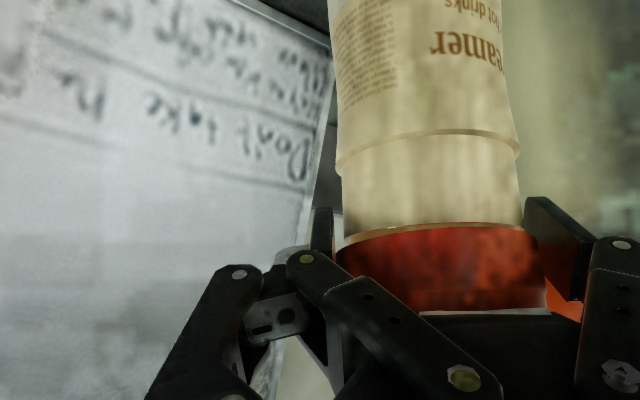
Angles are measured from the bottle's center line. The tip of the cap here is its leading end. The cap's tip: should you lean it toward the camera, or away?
toward

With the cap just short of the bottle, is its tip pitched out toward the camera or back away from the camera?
Back away from the camera

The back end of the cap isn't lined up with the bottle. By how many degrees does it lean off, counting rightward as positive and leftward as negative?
+2°

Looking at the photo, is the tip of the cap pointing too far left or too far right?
It's pointing too far left.
